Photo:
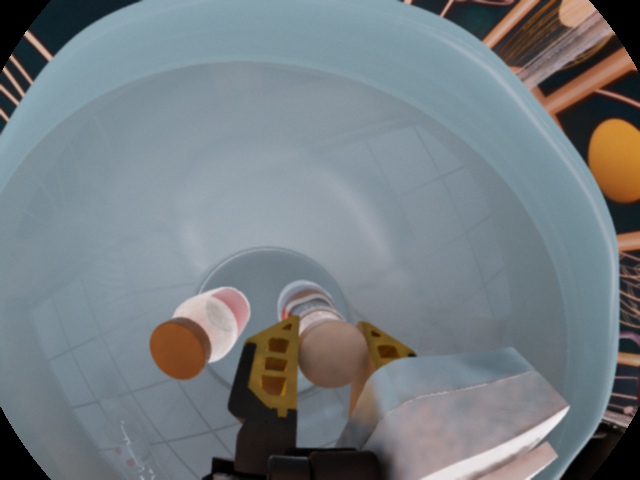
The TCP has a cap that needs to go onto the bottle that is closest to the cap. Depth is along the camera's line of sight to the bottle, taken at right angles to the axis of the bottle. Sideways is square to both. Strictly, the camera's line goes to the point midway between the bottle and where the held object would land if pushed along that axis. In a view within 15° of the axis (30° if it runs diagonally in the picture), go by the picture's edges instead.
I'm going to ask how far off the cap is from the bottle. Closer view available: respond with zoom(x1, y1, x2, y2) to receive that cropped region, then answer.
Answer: zoom(270, 290, 370, 390)
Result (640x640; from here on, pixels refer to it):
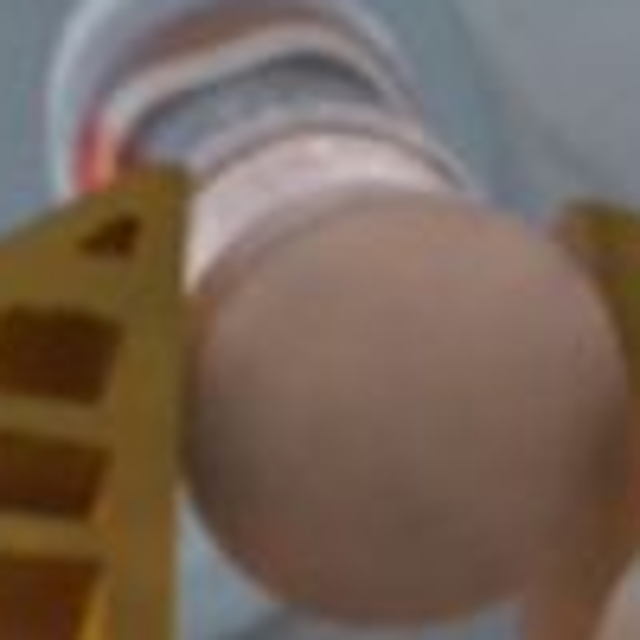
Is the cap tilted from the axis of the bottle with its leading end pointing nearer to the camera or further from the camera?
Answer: further
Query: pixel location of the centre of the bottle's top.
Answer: (344, 330)
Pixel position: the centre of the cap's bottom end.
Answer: (379, 388)
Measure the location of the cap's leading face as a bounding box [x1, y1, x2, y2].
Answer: [163, 180, 586, 586]
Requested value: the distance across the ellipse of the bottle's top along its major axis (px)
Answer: 355 px
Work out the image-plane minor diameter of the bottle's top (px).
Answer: 325 px
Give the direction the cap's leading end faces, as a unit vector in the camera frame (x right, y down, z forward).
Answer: [-0.15, 0.23, 0.96]
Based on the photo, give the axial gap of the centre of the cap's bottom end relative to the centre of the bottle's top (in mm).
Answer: 18.0 mm
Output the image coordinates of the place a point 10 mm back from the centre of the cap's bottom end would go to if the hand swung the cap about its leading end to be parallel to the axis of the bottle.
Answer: (403, 428)
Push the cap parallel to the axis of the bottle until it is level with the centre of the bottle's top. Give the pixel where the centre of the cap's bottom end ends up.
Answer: (344, 328)
